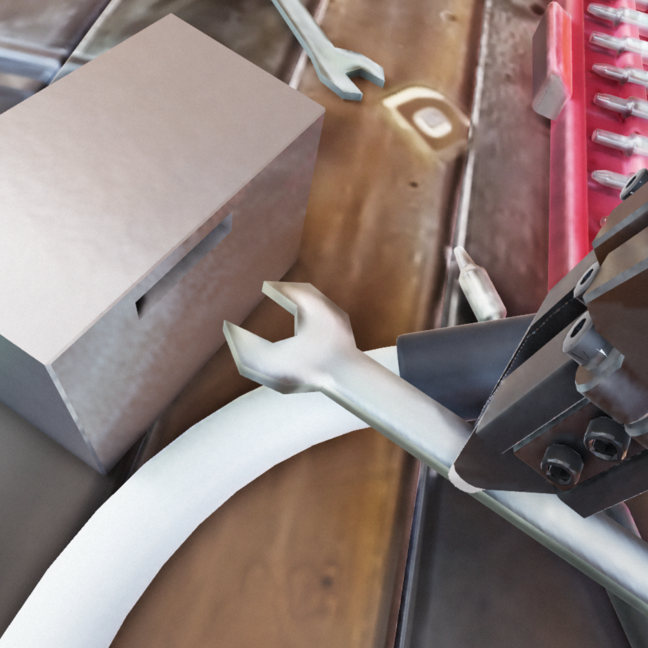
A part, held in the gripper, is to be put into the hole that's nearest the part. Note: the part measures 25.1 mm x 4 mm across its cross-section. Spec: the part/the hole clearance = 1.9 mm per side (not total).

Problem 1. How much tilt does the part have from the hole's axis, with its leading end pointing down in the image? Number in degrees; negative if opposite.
-1
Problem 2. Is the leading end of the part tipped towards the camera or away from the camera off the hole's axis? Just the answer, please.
away
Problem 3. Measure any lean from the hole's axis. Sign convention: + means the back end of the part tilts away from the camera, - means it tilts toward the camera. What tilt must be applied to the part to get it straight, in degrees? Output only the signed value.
+2
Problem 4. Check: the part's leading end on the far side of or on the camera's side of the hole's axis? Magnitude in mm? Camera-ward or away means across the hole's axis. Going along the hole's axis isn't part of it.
2.6 mm to the far side
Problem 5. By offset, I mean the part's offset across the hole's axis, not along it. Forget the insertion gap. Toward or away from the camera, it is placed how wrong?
Too far away from the camera
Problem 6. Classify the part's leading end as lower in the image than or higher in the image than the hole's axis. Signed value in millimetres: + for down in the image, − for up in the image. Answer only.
+0.6
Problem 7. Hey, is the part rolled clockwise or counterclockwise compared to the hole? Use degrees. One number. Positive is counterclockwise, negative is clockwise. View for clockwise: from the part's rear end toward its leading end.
-7
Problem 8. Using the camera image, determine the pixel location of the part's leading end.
(243, 303)
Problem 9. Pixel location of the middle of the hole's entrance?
(187, 263)
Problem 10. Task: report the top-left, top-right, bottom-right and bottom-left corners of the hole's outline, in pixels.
(135, 302), (232, 211), (231, 230), (139, 320)
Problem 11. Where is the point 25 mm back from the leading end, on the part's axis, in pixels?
(338, 369)
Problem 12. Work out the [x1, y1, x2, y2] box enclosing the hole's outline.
[135, 211, 232, 320]
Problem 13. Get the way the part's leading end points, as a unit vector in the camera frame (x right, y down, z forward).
[-0.83, -0.54, 0.13]
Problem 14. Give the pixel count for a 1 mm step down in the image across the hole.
4.8
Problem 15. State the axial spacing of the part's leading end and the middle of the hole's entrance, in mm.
14.4
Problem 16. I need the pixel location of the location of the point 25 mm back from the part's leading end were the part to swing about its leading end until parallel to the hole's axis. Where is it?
(340, 367)
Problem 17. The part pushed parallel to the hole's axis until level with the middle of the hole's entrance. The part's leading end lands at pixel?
(189, 268)
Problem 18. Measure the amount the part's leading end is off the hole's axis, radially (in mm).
2.7
